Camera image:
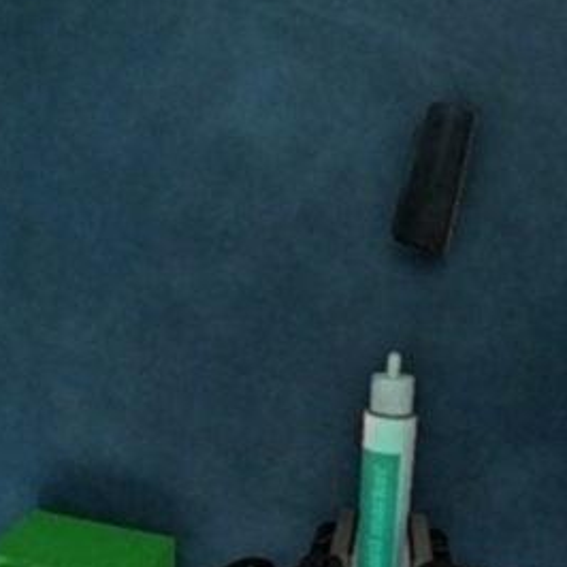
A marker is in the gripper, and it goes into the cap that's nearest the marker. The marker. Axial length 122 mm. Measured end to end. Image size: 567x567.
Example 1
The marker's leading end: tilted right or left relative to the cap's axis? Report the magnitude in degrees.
left, 10°
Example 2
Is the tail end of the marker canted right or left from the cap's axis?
right
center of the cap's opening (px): (419, 246)
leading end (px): (394, 352)
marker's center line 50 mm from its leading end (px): (384, 505)
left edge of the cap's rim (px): (395, 241)
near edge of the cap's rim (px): (419, 245)
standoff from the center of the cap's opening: 33.1 mm
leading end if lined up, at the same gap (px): (393, 352)
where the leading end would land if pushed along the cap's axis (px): (420, 247)
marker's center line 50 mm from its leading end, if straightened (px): (358, 499)
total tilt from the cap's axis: 10°
